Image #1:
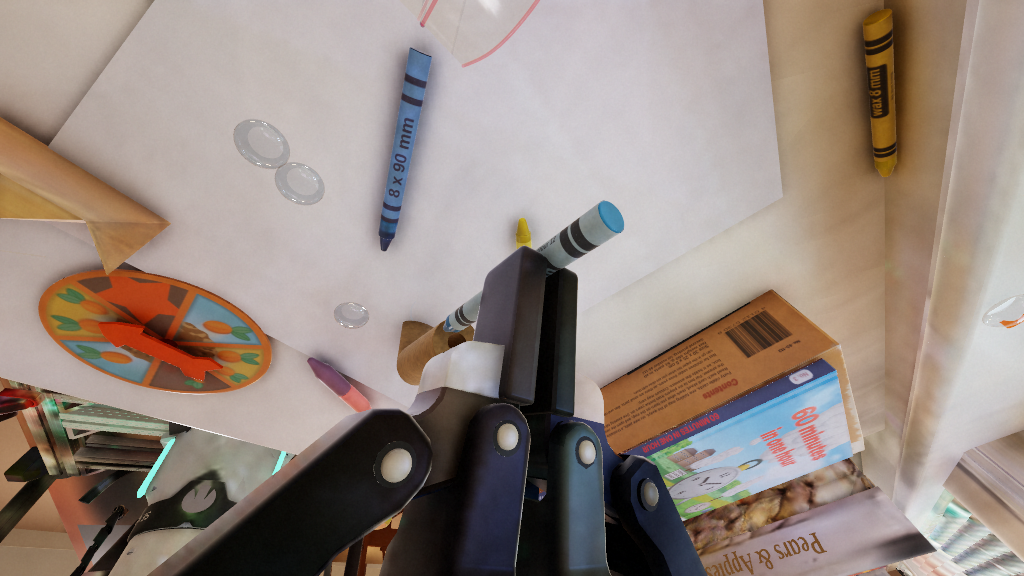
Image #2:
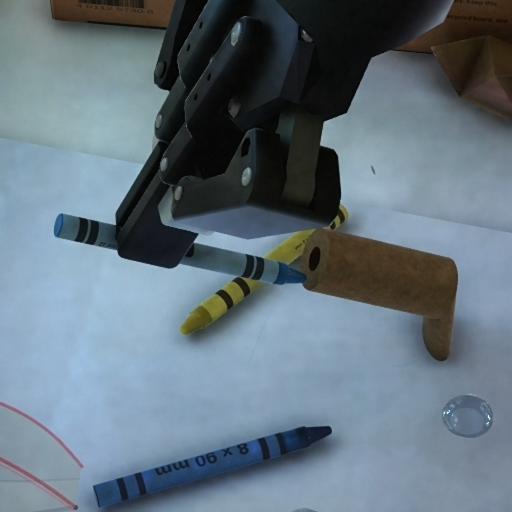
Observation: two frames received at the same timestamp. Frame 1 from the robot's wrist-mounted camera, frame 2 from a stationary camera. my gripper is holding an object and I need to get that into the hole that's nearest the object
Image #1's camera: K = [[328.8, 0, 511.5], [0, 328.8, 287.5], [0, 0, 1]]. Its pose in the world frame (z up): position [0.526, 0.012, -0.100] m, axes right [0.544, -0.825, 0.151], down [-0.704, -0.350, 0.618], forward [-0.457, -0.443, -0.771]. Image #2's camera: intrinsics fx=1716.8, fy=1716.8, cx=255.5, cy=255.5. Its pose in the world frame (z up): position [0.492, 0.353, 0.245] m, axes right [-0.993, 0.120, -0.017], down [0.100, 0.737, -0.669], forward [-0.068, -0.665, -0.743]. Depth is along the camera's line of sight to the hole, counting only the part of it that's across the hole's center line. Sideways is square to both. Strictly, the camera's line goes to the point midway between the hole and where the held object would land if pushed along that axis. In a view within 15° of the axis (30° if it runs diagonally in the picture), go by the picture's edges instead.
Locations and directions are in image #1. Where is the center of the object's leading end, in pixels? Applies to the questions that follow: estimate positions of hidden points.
(445, 328)
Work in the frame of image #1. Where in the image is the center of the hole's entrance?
(457, 342)
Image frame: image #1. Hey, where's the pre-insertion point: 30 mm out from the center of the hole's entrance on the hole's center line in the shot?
(492, 323)
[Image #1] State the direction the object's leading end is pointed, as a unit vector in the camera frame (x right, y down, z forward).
[-0.55, 0.36, 0.76]
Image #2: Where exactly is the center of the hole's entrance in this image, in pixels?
(314, 258)
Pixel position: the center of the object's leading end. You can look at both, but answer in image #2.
(306, 279)
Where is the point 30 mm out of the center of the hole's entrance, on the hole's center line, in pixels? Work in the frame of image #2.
(236, 240)
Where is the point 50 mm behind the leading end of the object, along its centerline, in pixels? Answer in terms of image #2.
(173, 250)
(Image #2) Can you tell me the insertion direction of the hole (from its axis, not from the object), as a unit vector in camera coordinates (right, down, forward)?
[0.90, 0.20, 0.39]
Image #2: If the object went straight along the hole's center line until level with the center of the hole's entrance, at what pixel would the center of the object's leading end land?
(313, 280)
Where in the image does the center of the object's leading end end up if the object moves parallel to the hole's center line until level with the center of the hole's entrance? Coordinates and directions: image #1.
(443, 330)
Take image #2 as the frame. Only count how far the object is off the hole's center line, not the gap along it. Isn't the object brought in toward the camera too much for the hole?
Yes
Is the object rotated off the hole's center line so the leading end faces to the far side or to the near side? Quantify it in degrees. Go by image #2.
Far side, 0.5°
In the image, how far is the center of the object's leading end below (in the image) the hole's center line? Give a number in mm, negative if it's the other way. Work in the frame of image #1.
-7.6
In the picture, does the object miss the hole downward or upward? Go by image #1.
It misses upward in the picture.
